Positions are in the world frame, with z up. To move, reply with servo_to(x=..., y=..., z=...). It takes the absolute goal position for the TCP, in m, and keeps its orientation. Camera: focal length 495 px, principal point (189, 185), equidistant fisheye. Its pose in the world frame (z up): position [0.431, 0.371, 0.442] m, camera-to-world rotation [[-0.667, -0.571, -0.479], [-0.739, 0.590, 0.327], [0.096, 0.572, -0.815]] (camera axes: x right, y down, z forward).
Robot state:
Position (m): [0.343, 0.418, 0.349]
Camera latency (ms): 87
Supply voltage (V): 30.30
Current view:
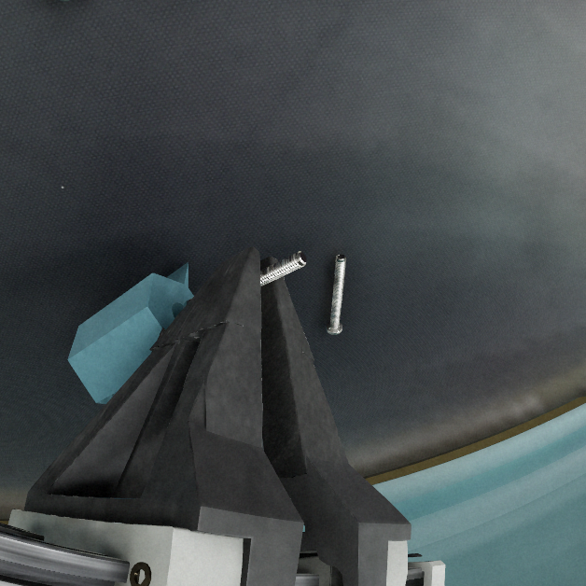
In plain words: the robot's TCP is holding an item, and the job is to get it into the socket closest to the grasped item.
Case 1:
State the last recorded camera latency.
87 ms
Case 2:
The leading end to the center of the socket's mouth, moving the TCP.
servo_to(x=0.343, y=0.421, z=0.349)
